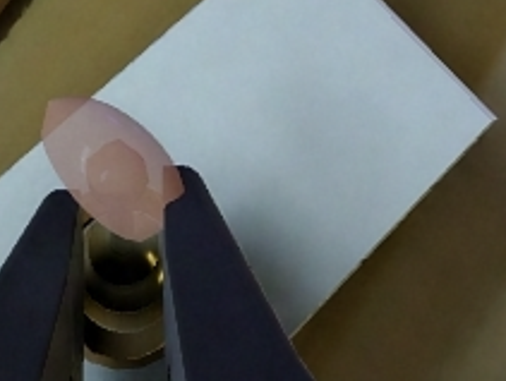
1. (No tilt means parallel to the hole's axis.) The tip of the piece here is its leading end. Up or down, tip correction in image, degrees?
Up 17°
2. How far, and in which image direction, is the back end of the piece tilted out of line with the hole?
2° to the left
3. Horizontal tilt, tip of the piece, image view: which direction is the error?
Right
